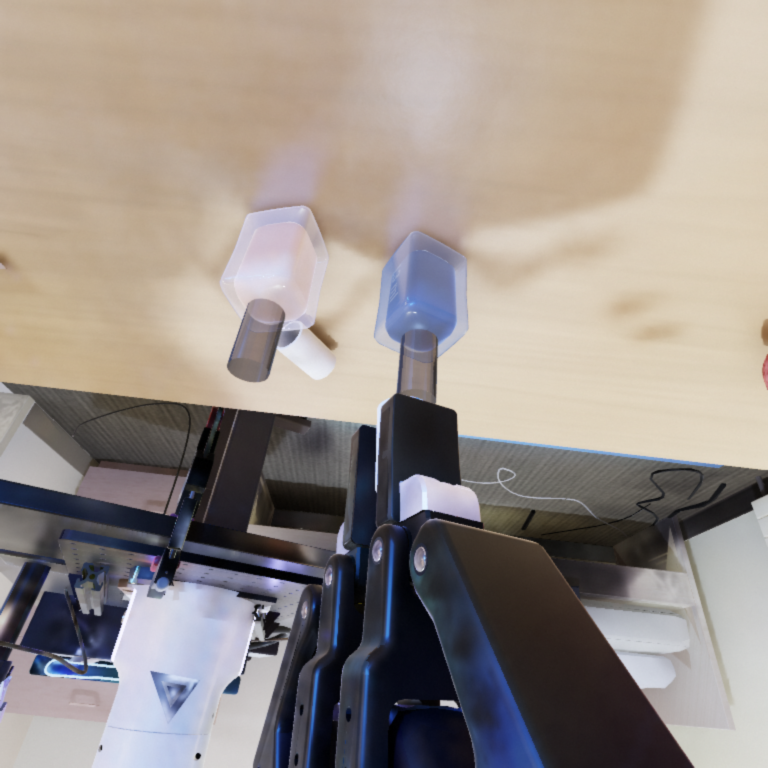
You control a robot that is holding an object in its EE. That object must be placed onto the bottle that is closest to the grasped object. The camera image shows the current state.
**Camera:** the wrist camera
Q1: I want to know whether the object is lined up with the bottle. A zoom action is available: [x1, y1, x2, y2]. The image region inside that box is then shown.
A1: [350, 350, 460, 460]
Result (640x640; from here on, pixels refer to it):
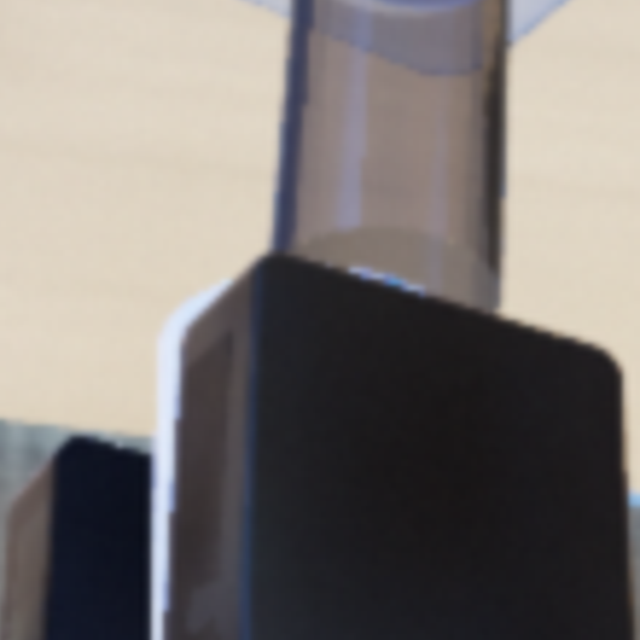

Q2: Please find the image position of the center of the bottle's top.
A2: (384, 292)

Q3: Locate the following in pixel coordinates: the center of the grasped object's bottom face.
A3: (314, 349)

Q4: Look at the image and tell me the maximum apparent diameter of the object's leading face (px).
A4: 311

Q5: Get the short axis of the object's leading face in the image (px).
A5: 162

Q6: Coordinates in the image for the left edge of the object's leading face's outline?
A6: (158, 347)

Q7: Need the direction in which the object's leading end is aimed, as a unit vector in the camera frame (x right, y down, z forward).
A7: [0.03, -0.82, 0.57]

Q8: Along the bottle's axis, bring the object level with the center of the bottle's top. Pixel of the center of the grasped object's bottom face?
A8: (318, 291)

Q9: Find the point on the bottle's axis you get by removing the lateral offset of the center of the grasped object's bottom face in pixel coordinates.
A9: (381, 350)

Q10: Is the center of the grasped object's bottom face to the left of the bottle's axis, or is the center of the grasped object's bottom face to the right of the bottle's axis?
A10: left

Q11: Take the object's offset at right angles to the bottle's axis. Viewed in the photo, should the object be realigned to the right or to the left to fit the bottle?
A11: Right

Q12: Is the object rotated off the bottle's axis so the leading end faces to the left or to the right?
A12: left

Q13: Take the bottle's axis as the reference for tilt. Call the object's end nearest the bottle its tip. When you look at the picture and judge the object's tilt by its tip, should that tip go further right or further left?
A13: The tip should go further right.
